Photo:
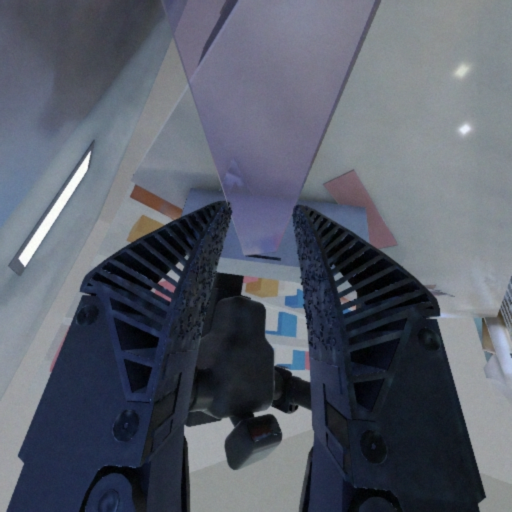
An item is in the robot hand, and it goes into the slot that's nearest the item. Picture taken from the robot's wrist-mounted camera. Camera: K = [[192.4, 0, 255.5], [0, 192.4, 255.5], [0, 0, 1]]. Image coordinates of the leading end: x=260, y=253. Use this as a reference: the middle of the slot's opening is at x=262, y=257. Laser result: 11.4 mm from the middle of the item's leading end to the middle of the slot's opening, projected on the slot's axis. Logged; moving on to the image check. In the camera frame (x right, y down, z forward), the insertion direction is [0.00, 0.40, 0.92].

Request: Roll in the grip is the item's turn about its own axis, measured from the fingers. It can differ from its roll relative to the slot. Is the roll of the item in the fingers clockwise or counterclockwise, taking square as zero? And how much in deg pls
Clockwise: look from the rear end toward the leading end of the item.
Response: counterclockwise, 11 degrees

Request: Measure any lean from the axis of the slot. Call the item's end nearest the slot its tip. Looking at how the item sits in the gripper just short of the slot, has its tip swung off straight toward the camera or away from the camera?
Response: Its tip has swung 11° away from the camera.

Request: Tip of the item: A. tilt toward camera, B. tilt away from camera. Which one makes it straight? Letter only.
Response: A

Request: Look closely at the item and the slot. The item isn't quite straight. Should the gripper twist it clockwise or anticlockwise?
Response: clockwise

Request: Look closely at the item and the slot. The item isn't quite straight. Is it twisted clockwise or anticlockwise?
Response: anticlockwise

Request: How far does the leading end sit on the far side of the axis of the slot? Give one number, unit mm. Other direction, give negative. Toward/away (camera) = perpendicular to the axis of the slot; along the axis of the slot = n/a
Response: -2

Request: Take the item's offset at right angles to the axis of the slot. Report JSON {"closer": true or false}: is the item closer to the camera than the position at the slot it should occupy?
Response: {"closer": true}

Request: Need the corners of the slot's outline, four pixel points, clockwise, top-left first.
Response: x=247, y=254, x=278, y=257, x=278, y=260, x=247, y=256

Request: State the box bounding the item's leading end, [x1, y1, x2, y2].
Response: [244, 250, 275, 256]

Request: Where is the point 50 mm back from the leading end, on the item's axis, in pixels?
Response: x=261, y=236

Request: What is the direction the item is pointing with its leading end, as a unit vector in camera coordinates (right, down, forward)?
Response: [0.01, 0.21, 0.98]

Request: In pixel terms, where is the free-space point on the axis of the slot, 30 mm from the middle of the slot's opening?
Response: x=264, y=242

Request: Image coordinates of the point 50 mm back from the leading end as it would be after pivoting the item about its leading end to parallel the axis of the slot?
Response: x=261, y=221

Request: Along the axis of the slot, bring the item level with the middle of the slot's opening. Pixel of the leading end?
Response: x=259, y=258

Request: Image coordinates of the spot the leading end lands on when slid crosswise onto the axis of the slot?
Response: x=263, y=252
